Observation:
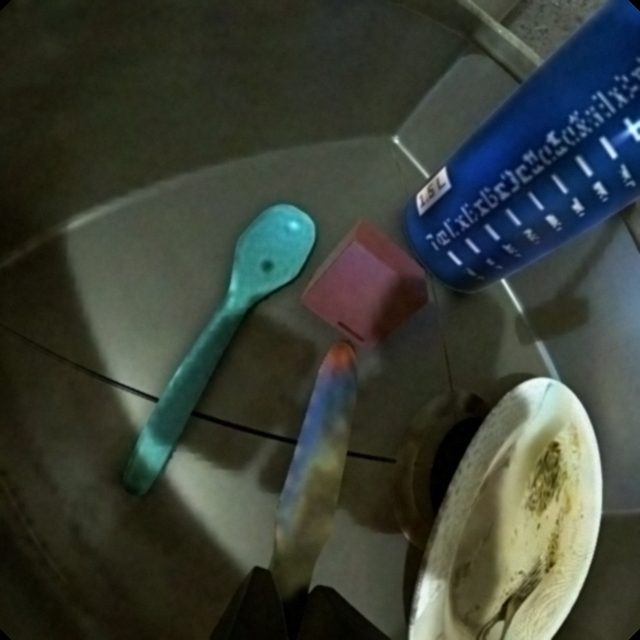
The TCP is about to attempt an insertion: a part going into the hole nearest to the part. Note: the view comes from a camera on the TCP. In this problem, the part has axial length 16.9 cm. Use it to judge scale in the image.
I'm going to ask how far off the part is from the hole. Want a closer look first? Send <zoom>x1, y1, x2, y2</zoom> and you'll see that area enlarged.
<zoom>250, 270, 440, 460</zoom>
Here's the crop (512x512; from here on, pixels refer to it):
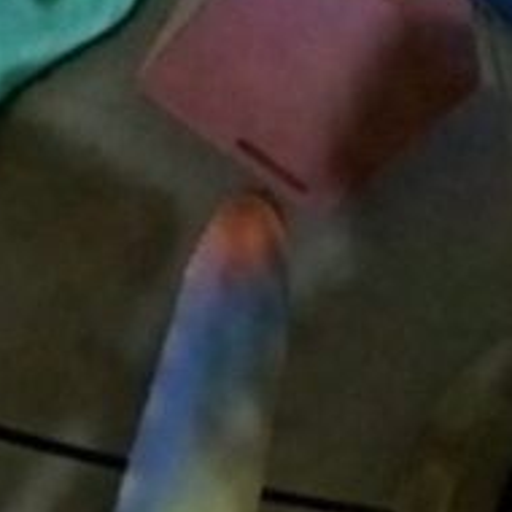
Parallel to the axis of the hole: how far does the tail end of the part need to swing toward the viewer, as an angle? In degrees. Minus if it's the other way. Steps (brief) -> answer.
If it were straight, the part would be seen about 40° from end-on
It's seen about 40° from end-on
Its tail end leans 40 - 40 = 0°
Final answer: 0
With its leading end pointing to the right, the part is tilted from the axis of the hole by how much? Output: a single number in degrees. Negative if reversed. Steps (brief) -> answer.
Leading end at (262, 200)
30 mm back along its center line: (228, 342)
If it were straight, that would be at (225, 341)
The difference has a component of 3.3 px to the right
At about 7.53 px/mm, that's 3.3 / 7.53 = 0.4 mm
Its tail end leans asin(0.4 / 30) = 1° that way, so its leading end points to the left
Final answer: -1
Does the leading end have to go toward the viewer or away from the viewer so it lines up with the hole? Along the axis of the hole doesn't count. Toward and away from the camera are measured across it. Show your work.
Leading end at (262, 200), hole at (272, 166)
Gap along the axis ≈ 12.7 mm
Pushed straight in, it lands at (273, 153)
Its miss has a component of 13.0 px toward the viewer
Scale that way ≈ 4.6 px/mm
Offset = 13.0 / 4.6 = 2.8 mm
Final answer: away
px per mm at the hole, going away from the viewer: 4.5
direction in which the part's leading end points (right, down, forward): [0.21, -0.57, 0.79]
